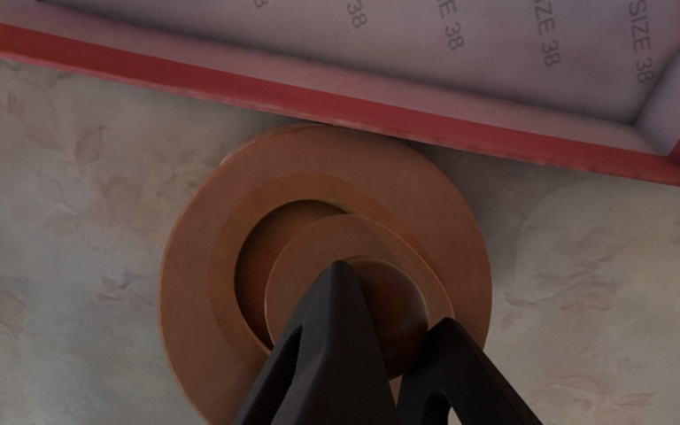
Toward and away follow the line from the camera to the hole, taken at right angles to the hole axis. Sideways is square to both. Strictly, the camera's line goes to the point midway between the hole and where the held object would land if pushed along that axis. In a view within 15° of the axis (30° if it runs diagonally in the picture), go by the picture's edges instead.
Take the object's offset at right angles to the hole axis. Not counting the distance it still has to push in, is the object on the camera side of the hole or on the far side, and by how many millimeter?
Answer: On the far side, 6.4 mm.
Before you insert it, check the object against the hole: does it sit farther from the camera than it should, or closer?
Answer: Farther
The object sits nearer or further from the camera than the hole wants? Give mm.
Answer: Further, 6.4 mm.
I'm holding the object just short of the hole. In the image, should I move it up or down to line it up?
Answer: up
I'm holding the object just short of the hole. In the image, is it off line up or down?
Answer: down
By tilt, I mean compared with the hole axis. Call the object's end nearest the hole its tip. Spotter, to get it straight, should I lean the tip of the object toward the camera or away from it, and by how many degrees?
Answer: Away from the camera, 7°
